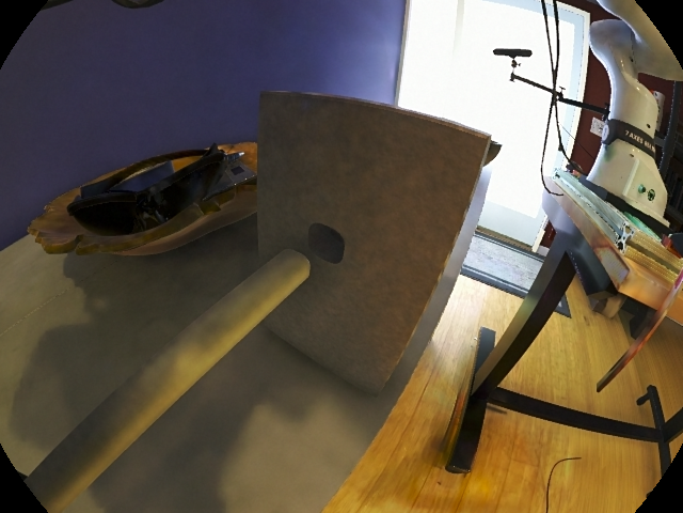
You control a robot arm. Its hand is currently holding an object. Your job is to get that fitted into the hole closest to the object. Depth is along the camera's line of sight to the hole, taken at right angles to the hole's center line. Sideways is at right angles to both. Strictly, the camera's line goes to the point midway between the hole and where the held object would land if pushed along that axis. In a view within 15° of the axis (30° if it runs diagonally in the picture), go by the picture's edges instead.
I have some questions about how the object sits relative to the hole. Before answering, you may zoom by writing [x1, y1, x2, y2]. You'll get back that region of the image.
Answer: [210, 160, 370, 320]
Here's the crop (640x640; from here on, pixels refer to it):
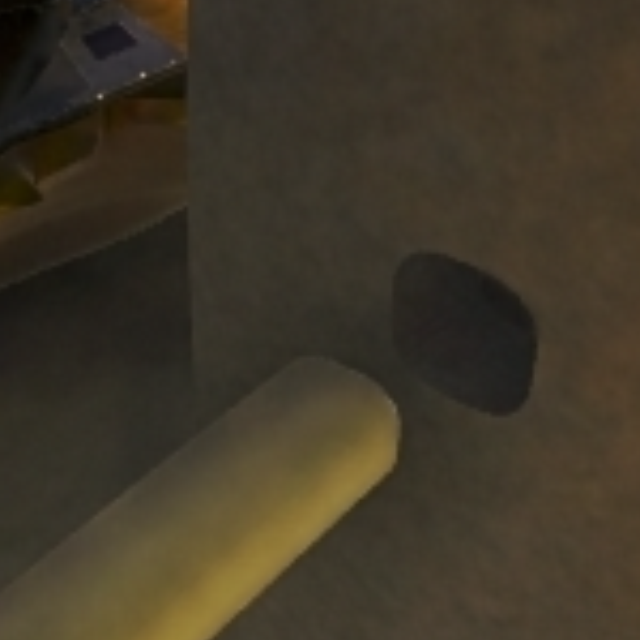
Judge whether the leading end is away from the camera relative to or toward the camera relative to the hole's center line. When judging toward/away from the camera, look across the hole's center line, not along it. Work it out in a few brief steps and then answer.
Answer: Leading end at (350, 407), hole at (460, 335)
Gap along the axis ≈ 6.0 mm
Pushed straight in, it lands at (398, 375)
Its miss has a component of 73.7 px away from the camera
Scale that way ≈ 8.66 px/mm
Offset = 73.7 / 8.66 = 8.5 mm
So: away
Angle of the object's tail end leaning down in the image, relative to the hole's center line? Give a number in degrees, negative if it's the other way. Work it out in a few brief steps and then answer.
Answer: Leading end at (350, 407)
20 mm back along its center line: (175, 559)
If it were straight, that would be at (161, 539)
The difference has a component of 24.5 px down in the image
At about 14.88 px/mm, that's 24.5 / 14.88 = 1.6 mm
Its tail end leans asin(1.6 / 20) = 5° that way, so its leading end points up in the image
So: 5
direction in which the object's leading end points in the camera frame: [0.50, -0.50, 0.71]
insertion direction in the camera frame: [0.54, -0.43, 0.73]
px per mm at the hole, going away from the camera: 9.3
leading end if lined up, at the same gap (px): (411, 367)
